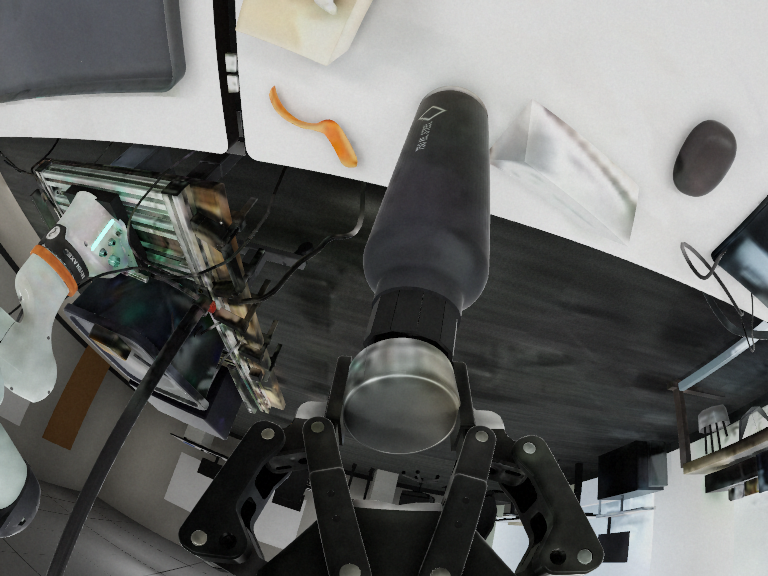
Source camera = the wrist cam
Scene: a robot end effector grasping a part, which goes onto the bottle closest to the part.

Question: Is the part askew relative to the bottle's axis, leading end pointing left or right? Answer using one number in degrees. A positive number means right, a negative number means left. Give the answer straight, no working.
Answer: -9

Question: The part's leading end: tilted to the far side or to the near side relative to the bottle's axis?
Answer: far side
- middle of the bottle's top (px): (407, 354)
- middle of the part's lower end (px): (400, 382)
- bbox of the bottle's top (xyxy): [362, 329, 452, 374]
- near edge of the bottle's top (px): (412, 331)
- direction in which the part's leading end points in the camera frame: [0.02, -0.41, 0.91]
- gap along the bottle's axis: 14.0 mm
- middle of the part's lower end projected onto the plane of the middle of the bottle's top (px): (406, 356)
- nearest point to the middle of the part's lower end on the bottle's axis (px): (401, 381)
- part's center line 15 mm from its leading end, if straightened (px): (393, 412)
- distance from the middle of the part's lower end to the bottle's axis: 2.2 mm
